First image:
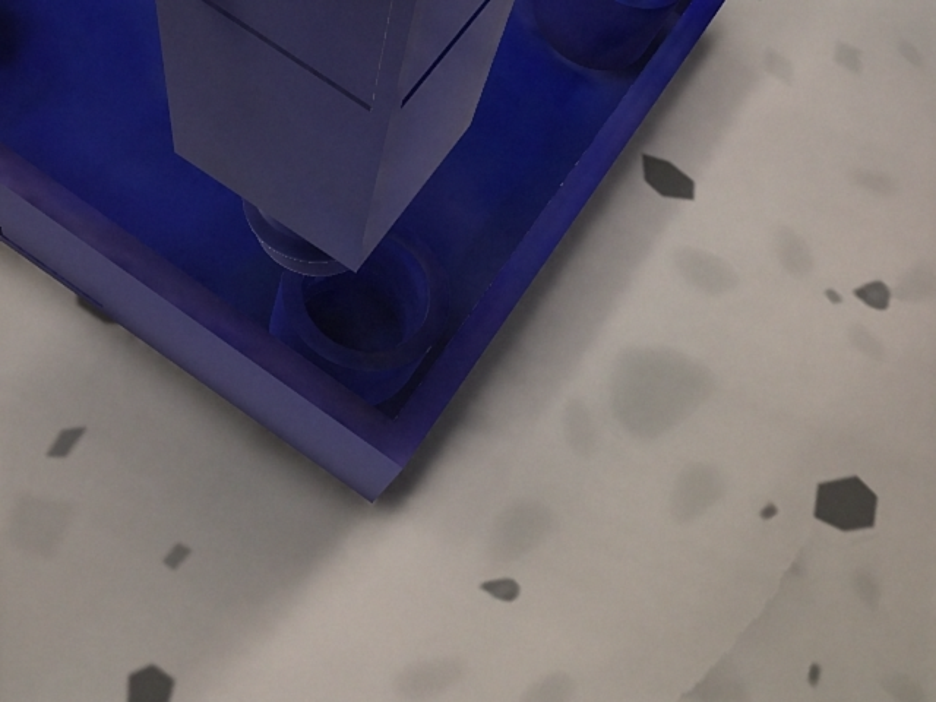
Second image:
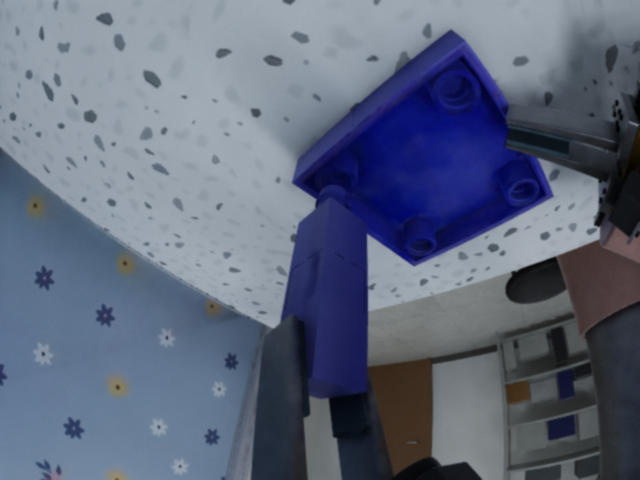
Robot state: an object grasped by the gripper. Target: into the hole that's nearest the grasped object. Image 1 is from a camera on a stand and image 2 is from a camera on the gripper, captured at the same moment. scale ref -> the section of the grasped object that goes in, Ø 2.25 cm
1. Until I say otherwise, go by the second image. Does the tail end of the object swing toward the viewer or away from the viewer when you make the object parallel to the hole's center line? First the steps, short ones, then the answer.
If it were straight, the object would be seen about 44° from end-on
It's seen about 40° from end-on
Its tail end leans 44 - 40 = 4° toward the viewer, so its leading end points away from the viewer
Answer: Away
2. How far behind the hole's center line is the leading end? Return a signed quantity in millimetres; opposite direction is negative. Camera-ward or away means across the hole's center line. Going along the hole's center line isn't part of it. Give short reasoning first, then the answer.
The second image: leading end at (334, 196), hole at (336, 182)
The first image: leading end at (317, 221), hole at (366, 290)
Let g be the gap along the axis, d the offset away from the second image's camera, and s the offset to the right in the second image
s ≈ -0.2 mm
In the second image it looks 9.4 mm out along the axis: 0.66 g + 0.75 d = 9.4
In the first image it looks -12.0 mm across the axis (right is positive): 0.9 d - 0.44 s = -12.0
Solving: g = 29.5 mm, d = -13.4 mm
Answer: -13.4
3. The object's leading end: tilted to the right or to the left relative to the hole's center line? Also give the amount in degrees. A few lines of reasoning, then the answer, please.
Leading end at (334, 196)
50 mm back along its center line: (329, 254)
If it were straight, that would be at (328, 257)
The difference has a component of 1.2 px to the right
At about 1.77 px/mm, that's 1.2 / 1.77 = 0.7 mm
Its tail end leans asin(0.7 / 50) = 1° that way, so its leading end points to the left
Answer: 1° left
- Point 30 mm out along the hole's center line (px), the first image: (399, 221)
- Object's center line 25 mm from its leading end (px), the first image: (328, 139)
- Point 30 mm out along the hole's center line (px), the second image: (333, 210)
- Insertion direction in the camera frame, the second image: [0.10, -0.79, 0.60]
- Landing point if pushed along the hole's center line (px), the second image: (337, 169)
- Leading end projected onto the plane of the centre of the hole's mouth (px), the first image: (296, 290)
